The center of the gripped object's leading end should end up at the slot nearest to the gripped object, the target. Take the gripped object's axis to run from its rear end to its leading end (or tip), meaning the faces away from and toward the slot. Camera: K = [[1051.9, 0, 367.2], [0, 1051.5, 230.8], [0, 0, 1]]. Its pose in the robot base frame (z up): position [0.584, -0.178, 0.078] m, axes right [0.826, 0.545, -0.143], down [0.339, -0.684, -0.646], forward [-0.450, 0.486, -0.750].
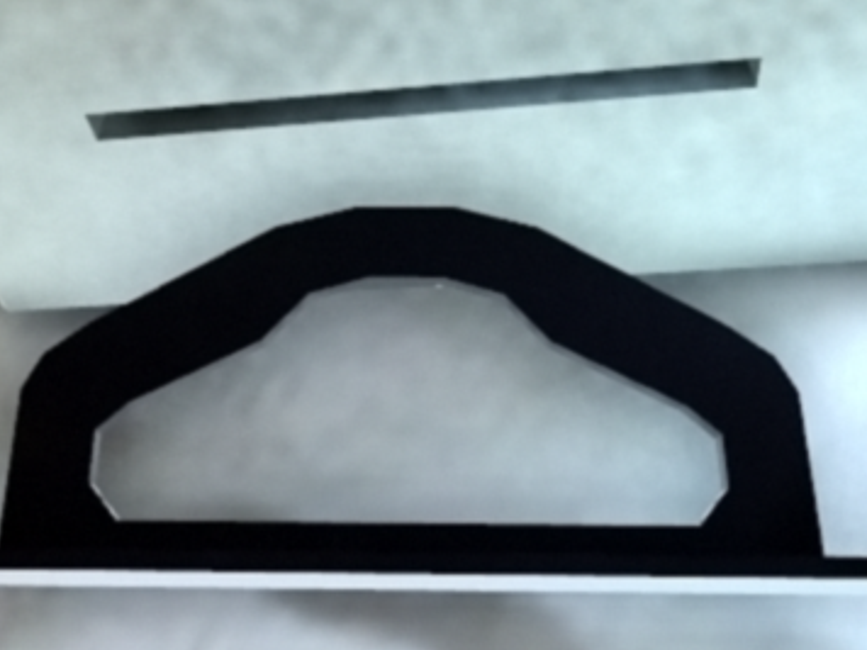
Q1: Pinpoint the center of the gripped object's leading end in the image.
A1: (405, 211)
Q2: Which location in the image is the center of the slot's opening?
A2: (410, 101)
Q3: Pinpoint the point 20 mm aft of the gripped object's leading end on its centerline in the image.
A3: (405, 503)
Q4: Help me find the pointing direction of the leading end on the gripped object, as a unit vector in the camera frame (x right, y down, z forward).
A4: [0.01, -0.92, 0.40]
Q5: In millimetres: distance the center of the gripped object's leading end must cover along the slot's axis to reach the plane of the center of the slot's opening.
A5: 11.3 mm
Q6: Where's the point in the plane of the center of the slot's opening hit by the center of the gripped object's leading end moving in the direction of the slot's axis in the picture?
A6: (407, 101)
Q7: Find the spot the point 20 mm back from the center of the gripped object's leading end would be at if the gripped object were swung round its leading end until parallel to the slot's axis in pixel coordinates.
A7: (400, 471)
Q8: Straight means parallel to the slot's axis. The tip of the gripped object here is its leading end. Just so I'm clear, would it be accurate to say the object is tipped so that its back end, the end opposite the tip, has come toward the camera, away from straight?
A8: No
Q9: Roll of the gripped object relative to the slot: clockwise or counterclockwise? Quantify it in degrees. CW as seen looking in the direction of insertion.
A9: clockwise, 7°
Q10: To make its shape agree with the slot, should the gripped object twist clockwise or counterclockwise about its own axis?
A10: counterclockwise
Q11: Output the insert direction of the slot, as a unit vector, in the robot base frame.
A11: [-0.52, 0.85, 0.00]
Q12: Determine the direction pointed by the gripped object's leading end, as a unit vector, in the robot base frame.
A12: [-0.48, 0.83, 0.29]
